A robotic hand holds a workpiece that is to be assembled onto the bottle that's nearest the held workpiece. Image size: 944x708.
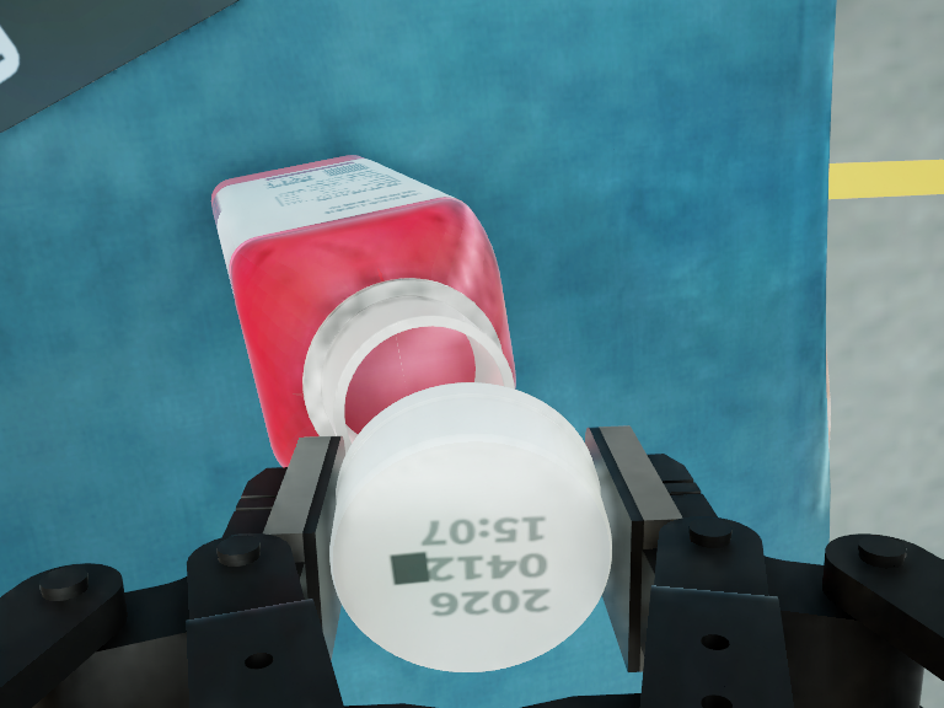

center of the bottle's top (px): (426, 406)
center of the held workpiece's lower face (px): (467, 499)
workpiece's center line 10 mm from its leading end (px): (470, 536)
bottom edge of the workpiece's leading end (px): (467, 605)
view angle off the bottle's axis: 23°
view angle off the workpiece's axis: 32°
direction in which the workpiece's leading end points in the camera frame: [-0.04, -0.40, 0.91]
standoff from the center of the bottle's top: 30 mm
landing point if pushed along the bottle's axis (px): (423, 434)
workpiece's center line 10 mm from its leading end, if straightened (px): (486, 527)
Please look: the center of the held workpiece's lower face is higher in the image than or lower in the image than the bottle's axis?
lower
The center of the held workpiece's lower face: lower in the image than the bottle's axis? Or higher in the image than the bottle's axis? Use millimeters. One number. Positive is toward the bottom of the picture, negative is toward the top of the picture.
5
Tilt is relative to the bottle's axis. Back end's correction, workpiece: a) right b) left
a
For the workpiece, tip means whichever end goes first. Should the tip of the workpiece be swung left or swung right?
It should be swung left.
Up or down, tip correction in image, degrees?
Down 8°
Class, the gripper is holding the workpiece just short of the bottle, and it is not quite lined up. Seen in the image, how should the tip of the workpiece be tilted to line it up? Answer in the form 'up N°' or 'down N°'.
down 8°
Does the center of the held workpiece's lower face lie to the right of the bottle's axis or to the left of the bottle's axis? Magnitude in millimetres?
1 mm left
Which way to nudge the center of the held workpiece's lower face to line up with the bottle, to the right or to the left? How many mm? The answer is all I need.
1 mm right
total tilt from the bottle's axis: 16°
